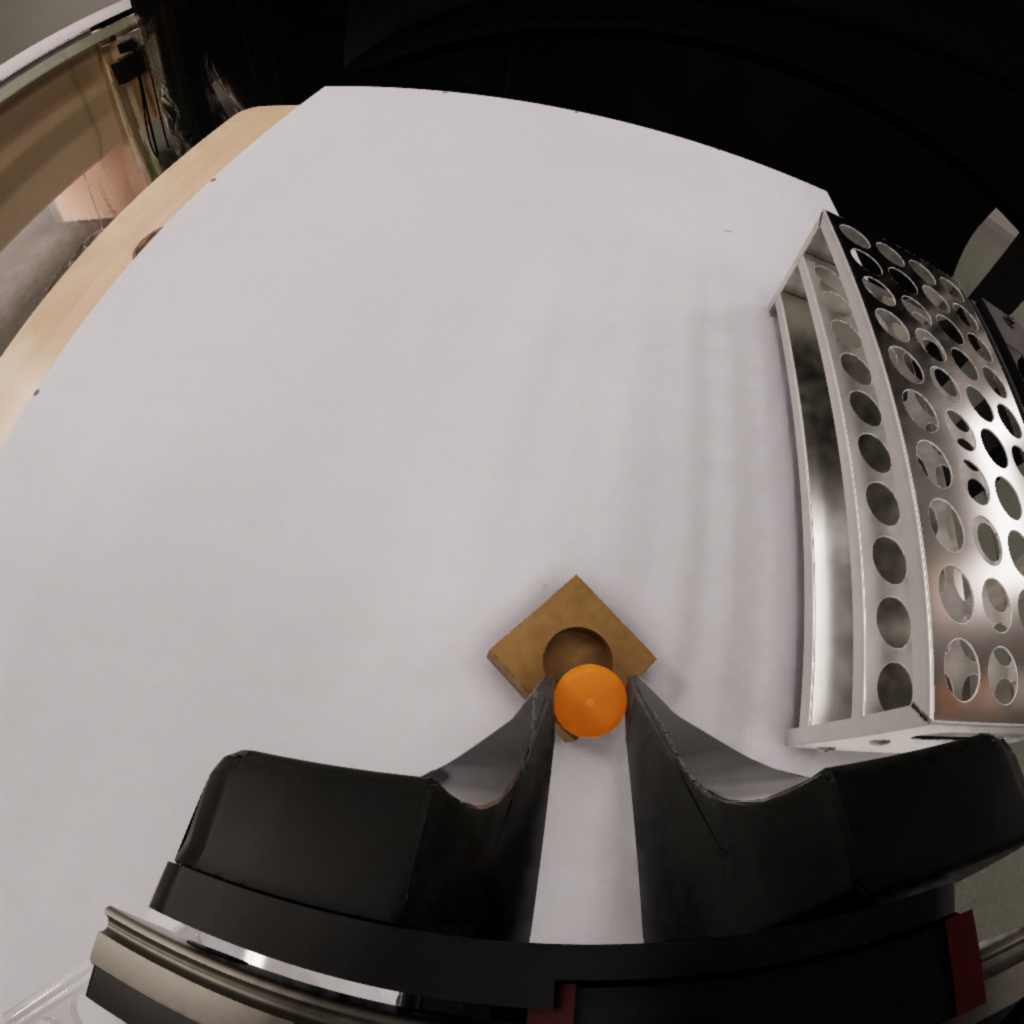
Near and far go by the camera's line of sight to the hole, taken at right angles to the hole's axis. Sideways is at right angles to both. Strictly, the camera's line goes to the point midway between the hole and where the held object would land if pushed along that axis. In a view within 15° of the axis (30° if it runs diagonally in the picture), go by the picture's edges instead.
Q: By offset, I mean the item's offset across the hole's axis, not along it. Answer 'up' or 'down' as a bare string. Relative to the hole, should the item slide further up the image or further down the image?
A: up
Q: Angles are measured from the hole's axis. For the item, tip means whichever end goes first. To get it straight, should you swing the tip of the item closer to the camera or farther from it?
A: closer
